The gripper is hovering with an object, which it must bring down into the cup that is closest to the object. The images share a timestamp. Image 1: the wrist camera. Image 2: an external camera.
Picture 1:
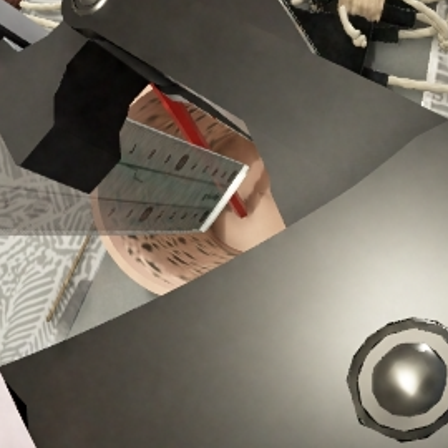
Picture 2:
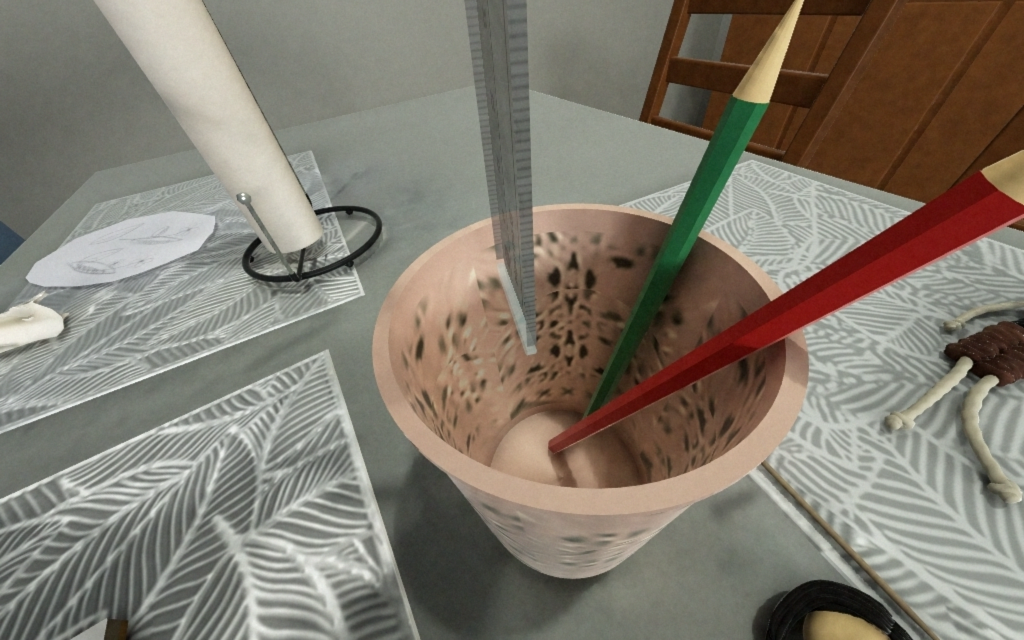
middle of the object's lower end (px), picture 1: [226, 199]
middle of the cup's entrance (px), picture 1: [196, 183]
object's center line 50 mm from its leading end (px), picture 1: [178, 192]
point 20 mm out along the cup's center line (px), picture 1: [178, 180]
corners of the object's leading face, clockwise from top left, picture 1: [246, 166], [250, 168], [206, 231], [202, 228]
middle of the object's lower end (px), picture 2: [514, 310]
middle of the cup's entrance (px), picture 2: [570, 296]
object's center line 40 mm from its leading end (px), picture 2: [496, 107]
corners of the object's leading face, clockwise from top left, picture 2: [498, 274], [505, 273], [536, 357], [527, 359]
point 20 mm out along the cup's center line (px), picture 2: [573, 220]
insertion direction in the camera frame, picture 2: [0.09, 0.70, 0.71]
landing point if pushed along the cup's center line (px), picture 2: [515, 316]
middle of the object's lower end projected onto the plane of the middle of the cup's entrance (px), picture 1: [227, 199]
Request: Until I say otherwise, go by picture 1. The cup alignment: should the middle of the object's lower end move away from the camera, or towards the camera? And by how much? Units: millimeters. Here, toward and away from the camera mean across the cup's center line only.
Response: away, 13.3 mm
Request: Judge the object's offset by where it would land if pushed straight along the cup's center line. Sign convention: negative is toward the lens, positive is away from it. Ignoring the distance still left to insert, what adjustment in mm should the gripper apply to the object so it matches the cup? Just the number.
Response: 13.3
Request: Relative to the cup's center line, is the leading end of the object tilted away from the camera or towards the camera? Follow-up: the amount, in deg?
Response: towards, 1°
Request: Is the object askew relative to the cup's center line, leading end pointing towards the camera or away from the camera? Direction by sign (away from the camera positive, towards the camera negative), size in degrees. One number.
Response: -1
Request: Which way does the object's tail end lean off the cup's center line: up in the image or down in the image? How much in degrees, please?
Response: up, 1°
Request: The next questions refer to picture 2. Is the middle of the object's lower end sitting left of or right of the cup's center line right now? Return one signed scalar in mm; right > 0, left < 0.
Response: -12.8
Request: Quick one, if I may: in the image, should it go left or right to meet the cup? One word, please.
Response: right
